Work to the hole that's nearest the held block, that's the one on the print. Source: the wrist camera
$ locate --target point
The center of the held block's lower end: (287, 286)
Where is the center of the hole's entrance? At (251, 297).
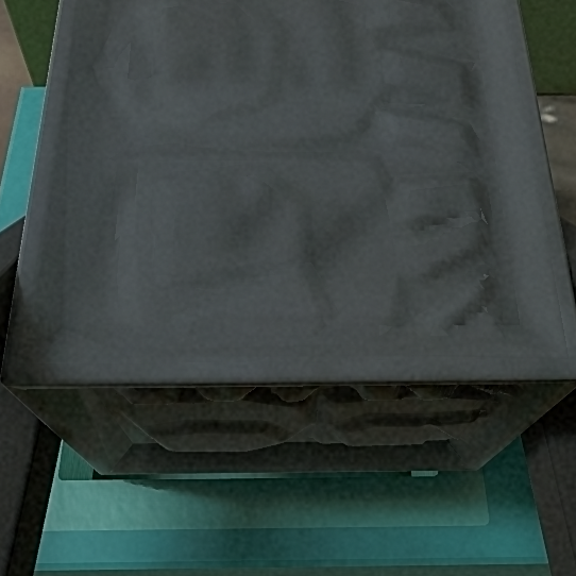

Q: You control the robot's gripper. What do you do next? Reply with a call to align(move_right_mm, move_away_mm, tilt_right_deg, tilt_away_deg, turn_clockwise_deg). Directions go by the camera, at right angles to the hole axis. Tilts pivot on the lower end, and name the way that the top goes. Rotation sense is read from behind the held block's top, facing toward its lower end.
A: align(-5.8, 0.5, 0, 6, 0)
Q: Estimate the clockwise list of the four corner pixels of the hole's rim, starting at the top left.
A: (101, 155), (403, 153), (438, 476), (57, 480)
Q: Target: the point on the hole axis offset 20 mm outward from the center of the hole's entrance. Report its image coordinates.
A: (248, 240)
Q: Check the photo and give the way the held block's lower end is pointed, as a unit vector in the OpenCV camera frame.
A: [-0.01, 0.54, 0.84]
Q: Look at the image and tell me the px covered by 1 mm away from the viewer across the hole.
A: 5.9
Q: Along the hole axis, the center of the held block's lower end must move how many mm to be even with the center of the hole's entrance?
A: 5 mm
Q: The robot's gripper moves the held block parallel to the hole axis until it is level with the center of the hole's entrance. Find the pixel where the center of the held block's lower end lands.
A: (287, 299)
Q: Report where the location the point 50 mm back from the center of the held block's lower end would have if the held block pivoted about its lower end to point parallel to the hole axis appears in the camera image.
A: (293, 98)
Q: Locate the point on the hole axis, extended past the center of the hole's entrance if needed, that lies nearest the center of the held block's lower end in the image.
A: (250, 283)
